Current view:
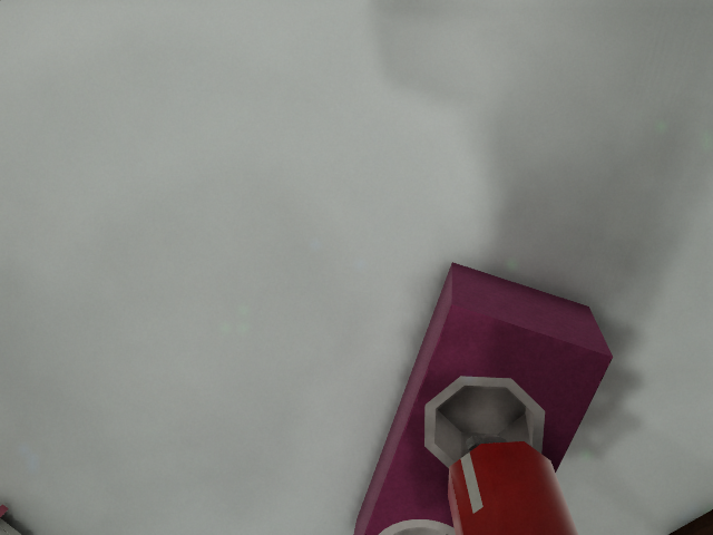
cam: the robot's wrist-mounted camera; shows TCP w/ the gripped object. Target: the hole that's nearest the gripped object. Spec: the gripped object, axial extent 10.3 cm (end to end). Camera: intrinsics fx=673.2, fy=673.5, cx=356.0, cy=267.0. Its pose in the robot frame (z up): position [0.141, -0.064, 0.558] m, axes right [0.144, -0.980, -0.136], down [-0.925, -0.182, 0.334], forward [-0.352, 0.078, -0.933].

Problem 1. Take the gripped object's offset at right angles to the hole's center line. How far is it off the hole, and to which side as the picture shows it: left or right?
1 mm to the right

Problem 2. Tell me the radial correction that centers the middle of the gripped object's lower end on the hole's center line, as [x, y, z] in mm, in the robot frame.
[4.3, 2.8, 0.0]

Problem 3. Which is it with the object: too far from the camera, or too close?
Too far from the camera, 5 mm.

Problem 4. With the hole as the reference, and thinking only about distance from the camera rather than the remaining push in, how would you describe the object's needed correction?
Closer to the camera

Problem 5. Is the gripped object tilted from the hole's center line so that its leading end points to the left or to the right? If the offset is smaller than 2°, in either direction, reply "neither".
left

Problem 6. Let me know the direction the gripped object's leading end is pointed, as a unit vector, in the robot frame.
[0.18, 0.21, -0.96]

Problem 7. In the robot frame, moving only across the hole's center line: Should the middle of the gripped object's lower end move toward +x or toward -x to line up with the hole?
+x

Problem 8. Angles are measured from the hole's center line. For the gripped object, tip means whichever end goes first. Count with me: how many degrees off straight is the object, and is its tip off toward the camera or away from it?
14 degrees, toward the camera.

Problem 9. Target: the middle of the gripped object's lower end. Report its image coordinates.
[488, 444]

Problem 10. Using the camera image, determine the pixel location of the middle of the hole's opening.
[483, 429]

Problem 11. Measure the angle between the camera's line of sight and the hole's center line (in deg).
33

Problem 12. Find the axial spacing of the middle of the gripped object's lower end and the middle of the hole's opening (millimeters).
2

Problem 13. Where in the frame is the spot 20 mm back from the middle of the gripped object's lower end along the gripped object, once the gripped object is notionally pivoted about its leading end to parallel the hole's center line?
[491, 479]

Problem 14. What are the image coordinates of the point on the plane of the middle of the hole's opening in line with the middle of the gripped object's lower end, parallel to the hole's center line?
[488, 440]
